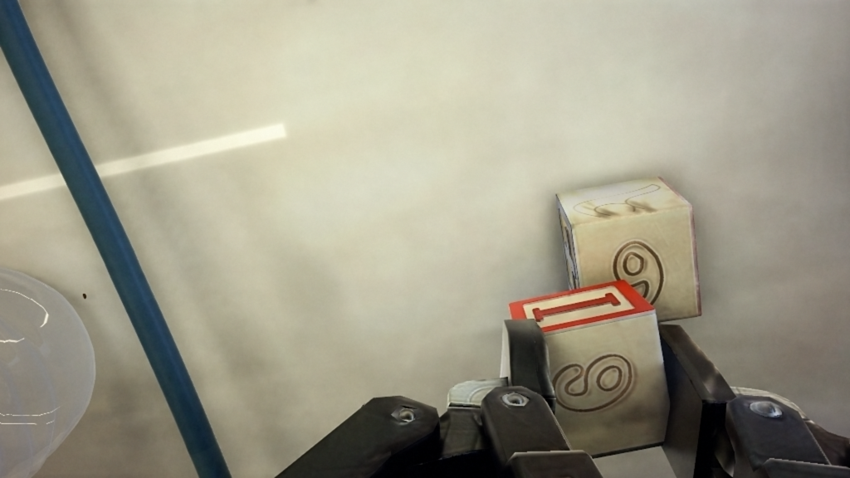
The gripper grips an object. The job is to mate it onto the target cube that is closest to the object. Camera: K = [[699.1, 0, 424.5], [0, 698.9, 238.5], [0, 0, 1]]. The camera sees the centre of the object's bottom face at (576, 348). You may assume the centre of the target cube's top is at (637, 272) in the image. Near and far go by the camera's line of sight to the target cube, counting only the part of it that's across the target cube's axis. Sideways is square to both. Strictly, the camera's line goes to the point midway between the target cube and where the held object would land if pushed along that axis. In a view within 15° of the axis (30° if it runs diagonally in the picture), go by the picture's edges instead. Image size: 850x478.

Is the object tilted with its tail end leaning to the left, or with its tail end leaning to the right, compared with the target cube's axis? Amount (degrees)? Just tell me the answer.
Right, 4°

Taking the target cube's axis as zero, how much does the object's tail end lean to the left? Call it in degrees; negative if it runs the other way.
-4

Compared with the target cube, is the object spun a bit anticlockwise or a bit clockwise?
anticlockwise

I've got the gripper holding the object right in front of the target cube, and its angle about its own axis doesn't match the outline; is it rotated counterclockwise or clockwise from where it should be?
It's rotated 2° counterclockwise from where it should be.

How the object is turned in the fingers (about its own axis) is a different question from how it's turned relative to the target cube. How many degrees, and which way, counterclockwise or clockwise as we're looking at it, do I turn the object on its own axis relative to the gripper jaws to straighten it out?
13 degrees clockwise

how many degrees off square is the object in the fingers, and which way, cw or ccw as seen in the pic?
13° ccw

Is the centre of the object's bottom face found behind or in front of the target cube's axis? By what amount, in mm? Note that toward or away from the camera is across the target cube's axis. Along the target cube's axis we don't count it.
Behind, 9 mm

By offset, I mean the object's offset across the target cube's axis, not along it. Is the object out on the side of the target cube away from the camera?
Yes

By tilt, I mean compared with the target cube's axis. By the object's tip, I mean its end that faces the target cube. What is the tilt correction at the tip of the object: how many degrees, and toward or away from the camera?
7° toward the camera
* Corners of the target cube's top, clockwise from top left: (570, 224), (694, 204), (703, 317), (584, 335)
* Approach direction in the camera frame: [0.04, -0.31, 0.95]
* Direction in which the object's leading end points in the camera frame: [0.04, -0.16, 0.99]
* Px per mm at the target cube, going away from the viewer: 3.6
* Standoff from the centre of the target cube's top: 6 mm
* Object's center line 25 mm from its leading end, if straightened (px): (594, 399)
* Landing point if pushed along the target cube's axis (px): (572, 338)
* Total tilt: 9°
